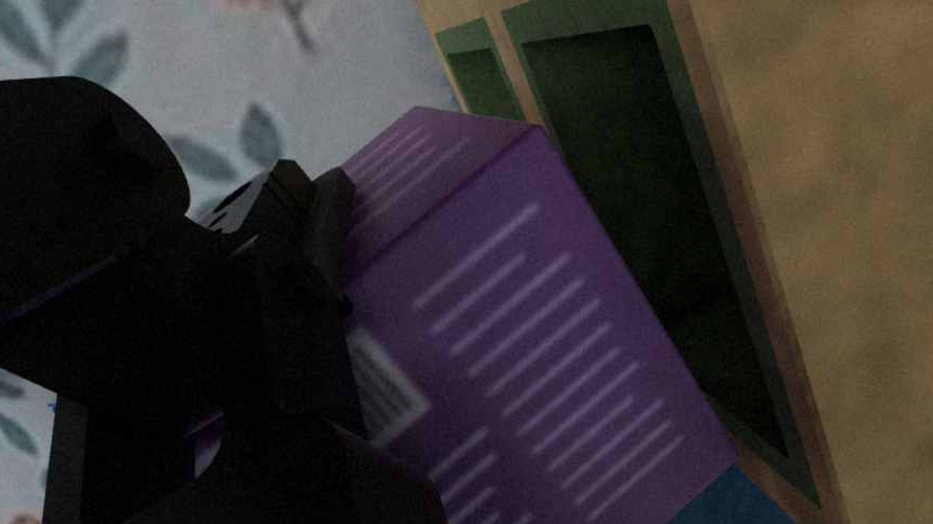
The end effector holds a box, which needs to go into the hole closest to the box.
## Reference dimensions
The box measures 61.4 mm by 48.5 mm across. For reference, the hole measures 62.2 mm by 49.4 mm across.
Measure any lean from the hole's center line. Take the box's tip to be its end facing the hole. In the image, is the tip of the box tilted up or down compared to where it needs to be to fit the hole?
up
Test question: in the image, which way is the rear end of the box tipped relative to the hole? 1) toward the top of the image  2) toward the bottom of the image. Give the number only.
2
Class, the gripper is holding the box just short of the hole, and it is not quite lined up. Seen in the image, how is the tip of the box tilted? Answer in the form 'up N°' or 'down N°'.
up 12°
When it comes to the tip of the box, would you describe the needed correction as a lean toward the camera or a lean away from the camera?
Toward
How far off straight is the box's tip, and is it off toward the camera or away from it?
2°, away from the camera
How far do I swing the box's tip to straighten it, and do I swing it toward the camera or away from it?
2°, toward the camera
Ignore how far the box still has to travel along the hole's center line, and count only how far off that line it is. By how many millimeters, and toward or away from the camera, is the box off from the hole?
4.2 mm away from the camera.
